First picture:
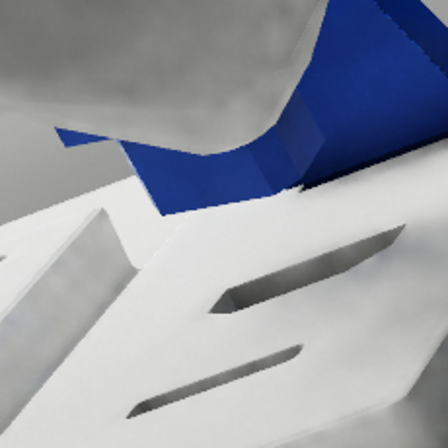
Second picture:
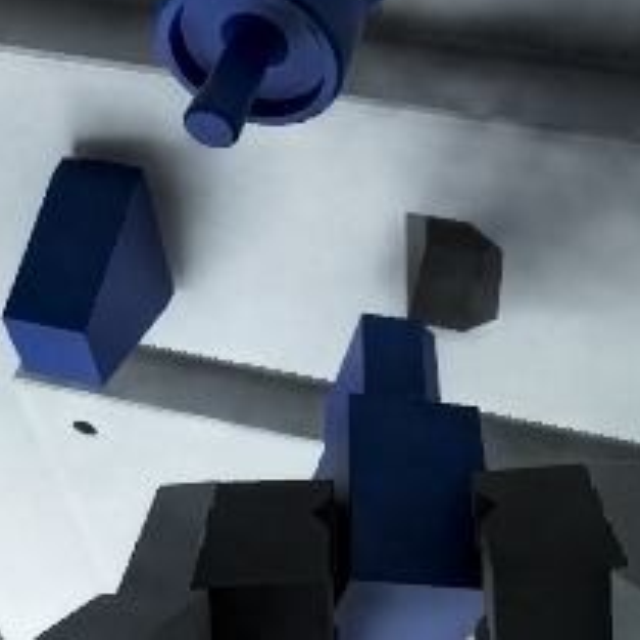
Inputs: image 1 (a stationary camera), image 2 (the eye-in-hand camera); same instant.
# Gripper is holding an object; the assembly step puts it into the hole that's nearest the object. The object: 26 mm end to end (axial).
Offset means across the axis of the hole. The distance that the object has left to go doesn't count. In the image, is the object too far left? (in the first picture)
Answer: Yes
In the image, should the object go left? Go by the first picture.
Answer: No
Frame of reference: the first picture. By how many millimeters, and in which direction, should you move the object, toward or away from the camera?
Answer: 6.8 mm toward the camera
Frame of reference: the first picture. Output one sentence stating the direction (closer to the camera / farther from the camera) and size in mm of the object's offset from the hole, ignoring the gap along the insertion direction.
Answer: The object is 6.8 mm farther from the camera.
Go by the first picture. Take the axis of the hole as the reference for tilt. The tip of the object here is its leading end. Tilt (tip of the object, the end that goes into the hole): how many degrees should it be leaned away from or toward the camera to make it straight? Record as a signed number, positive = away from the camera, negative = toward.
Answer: -15°
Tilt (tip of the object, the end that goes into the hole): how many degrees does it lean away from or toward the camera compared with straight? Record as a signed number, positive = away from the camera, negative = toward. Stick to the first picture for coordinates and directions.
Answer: 15°
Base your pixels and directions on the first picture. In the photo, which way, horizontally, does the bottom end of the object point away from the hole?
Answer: Right
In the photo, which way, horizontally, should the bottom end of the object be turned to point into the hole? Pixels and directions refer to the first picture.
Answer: Left
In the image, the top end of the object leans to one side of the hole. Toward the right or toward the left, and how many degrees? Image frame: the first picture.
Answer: Toward the left, 4°
